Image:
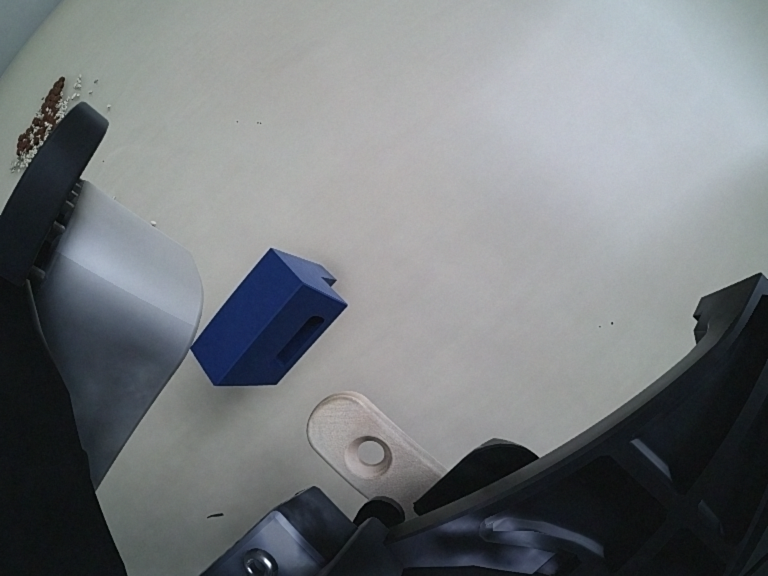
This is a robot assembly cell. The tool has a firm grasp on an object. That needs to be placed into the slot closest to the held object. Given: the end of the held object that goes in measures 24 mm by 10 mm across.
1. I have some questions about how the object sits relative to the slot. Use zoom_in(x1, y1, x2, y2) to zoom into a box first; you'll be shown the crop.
zoom_in(190, 290, 470, 570)
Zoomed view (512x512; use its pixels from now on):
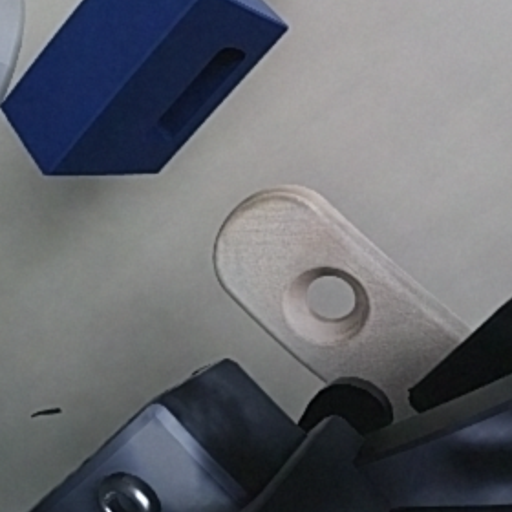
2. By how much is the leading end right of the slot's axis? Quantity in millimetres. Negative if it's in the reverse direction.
-7.5
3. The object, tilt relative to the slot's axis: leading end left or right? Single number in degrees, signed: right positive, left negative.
-3
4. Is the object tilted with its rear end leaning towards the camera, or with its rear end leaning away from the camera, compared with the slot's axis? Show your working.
If it were straight, the object would be seen about 76° from end-on
It's seen about 85° from end-on
Its rear end leans 85 - 76 = 9° away from the camera, so its leading end points towards the camera
Answer: Away
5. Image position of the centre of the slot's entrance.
[194, 97]
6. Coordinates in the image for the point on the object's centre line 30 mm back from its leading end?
[358, 322]
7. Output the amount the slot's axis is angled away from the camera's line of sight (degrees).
67 degrees
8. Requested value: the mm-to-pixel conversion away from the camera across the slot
2.1
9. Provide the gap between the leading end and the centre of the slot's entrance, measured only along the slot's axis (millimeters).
20.9 mm
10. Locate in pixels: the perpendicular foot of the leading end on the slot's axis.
[266, 178]
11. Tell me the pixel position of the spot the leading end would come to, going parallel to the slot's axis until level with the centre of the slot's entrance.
[165, 124]
